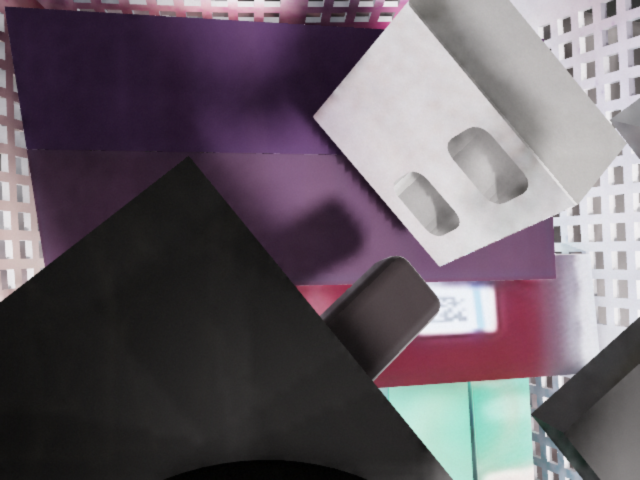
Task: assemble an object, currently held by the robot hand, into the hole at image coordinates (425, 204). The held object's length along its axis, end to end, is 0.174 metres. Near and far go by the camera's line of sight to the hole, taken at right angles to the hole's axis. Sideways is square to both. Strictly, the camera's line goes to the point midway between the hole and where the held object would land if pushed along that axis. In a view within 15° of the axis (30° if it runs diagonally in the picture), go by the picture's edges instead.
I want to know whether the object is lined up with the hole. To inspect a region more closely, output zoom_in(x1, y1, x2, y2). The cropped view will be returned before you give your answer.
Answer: zoom_in(300, 110, 570, 380)
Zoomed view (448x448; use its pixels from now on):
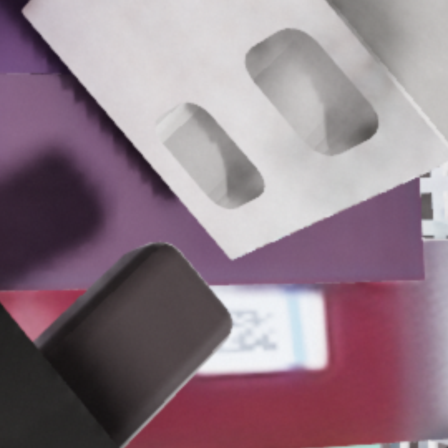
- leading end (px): (188, 282)
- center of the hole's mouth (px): (208, 156)
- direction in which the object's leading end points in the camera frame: [0.68, -0.57, 0.46]
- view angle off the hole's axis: 51 degrees
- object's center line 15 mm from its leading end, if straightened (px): (141, 333)
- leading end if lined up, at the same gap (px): (139, 223)
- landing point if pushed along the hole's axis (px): (254, 212)
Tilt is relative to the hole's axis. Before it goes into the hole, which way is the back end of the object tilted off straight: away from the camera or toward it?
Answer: The back end is tilted 2° away from the camera.
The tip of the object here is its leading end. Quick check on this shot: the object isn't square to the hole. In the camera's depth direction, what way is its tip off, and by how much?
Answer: Toward the camera, 2°
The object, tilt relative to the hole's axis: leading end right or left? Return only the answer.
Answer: right
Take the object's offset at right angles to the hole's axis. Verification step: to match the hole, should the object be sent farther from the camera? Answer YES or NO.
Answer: NO
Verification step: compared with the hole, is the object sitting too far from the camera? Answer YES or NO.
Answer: YES
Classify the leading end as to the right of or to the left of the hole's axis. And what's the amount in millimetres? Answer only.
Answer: right, 14.5 mm
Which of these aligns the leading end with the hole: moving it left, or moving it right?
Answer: left
